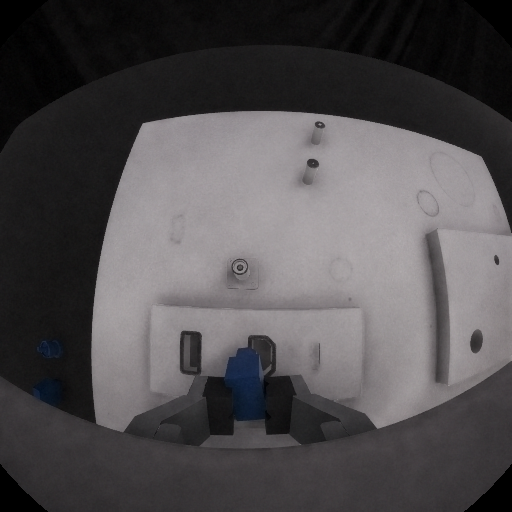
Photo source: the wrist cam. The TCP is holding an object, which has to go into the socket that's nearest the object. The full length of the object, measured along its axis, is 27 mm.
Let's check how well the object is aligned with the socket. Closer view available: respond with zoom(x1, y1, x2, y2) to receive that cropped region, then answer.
zoom(200, 320, 320, 440)
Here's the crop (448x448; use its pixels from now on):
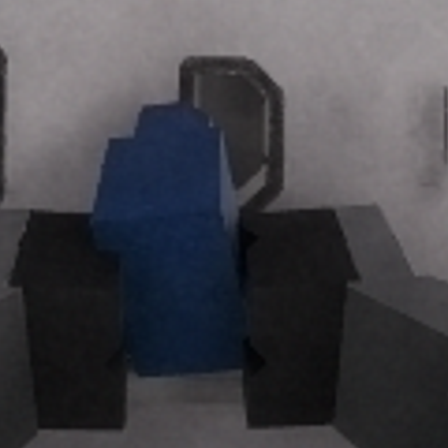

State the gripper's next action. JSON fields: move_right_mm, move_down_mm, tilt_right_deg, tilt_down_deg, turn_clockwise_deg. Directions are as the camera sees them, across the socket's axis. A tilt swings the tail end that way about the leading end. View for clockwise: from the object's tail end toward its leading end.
{"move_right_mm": 5.3, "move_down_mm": -1.1, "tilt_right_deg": 1, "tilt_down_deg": -20, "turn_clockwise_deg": 0}

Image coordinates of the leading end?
[187, 163]

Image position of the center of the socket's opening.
[230, 141]

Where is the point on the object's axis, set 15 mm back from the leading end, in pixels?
[179, 232]

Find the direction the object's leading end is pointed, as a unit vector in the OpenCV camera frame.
[0.04, -0.07, 1.00]

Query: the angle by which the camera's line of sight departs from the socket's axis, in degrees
9 degrees

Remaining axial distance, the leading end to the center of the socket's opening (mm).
Unclear when looking along the axis: roughly 1 to 14 mm. A look from the side would help.

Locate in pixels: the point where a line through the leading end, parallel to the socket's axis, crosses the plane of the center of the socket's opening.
[191, 149]

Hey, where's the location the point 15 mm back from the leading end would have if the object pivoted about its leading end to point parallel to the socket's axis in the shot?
[180, 189]
